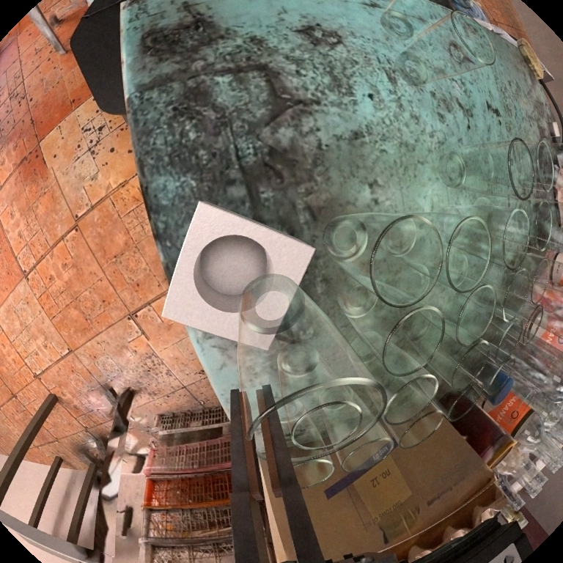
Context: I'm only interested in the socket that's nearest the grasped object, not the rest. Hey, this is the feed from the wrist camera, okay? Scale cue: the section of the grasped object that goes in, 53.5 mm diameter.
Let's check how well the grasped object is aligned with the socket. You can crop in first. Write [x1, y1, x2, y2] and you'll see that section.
[130, 180, 430, 480]
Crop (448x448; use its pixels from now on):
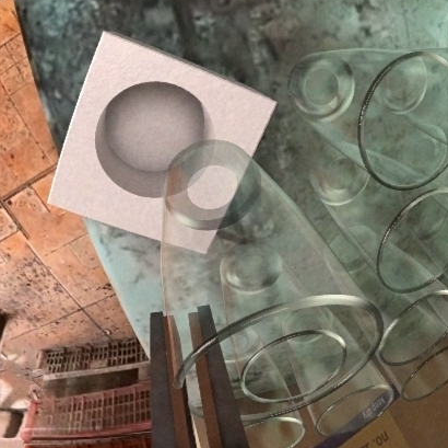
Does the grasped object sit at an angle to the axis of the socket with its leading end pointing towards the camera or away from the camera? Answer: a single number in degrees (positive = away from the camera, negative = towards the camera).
-9
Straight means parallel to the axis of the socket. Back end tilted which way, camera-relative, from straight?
Away from the camera.
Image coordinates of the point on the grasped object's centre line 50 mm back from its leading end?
(236, 248)
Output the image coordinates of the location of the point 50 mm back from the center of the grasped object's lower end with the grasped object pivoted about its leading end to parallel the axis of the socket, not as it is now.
(230, 233)
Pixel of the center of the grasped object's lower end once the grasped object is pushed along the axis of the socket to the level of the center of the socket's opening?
(207, 174)
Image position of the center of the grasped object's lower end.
(210, 182)
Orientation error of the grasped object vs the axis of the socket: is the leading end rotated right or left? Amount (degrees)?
left, 1 deg
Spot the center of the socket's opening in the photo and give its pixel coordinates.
(155, 142)
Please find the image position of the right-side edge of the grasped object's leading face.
(254, 170)
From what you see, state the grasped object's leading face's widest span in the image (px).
93 px
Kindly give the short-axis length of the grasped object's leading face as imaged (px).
79 px
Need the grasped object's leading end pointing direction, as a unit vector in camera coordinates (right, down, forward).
[-0.23, -0.43, 0.87]
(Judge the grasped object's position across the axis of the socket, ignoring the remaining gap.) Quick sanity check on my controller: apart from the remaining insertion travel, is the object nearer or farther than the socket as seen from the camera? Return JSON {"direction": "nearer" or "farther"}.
{"direction": "farther"}
